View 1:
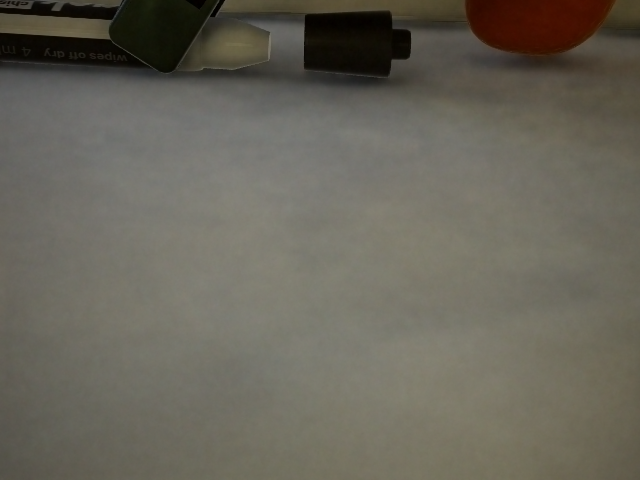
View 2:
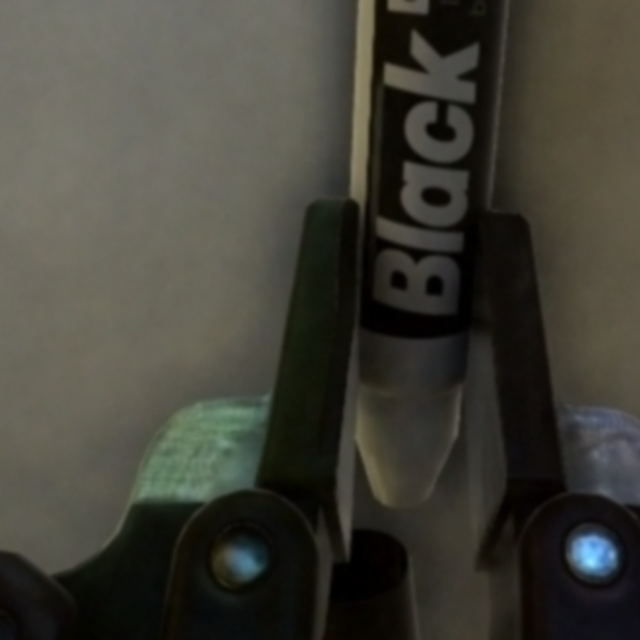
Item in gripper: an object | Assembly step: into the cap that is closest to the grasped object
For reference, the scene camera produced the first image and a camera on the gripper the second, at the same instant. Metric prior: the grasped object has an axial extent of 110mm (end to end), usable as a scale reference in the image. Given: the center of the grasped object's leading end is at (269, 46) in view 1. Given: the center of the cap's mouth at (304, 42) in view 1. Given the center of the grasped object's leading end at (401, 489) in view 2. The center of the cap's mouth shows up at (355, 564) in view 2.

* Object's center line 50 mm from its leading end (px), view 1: (94, 35)
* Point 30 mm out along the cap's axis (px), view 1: (196, 39)
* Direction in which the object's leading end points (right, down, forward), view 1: [1.00, 0.07, -0.04]
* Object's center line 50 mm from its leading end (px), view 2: (424, 147)
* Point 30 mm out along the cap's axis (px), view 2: (346, 369)
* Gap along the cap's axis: 9.7 mm
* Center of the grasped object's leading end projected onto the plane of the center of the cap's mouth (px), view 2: (403, 549)
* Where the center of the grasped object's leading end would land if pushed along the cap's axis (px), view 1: (304, 47)
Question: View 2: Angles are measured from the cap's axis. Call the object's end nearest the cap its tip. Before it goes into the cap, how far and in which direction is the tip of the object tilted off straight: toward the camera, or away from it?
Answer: 2° away from the camera
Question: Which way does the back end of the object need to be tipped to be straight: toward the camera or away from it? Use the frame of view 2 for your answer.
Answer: The back end needs to be tipped away from the camera.
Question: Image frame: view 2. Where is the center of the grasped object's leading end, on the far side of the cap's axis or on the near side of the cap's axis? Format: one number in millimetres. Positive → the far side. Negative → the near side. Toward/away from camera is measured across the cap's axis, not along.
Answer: 2.1
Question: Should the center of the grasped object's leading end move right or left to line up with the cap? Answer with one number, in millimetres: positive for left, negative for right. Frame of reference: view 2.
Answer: 6.9
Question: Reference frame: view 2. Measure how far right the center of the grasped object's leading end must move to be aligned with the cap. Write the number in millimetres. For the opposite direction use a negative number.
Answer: -6.9
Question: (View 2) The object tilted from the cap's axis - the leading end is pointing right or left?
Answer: Left
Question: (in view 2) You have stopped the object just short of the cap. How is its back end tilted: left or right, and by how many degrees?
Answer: Right, 5°
